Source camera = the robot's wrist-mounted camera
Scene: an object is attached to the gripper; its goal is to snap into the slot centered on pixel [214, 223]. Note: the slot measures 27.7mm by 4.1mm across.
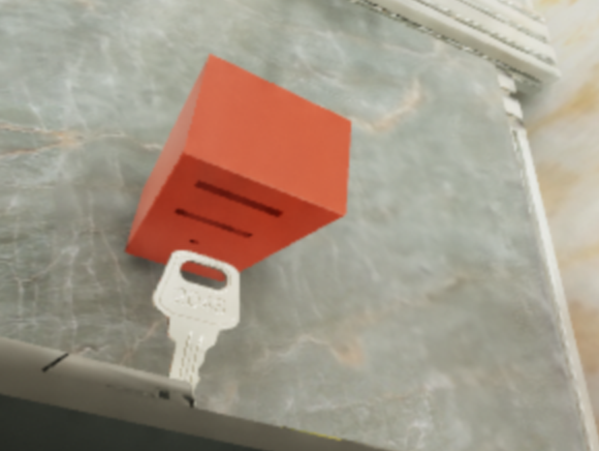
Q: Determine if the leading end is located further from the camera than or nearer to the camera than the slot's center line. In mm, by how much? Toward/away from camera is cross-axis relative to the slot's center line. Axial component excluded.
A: Nearer, 13.4 mm
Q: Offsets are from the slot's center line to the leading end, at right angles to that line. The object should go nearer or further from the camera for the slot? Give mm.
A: Further, 13.4 mm.
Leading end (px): (207,257)
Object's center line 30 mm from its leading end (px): (185,365)
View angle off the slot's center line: 65°
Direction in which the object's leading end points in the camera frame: [0.18, -0.90, 0.40]
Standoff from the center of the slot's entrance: 17.2 mm
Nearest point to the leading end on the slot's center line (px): (204,271)
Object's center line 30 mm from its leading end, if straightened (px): (184,365)
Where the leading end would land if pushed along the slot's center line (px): (218,205)
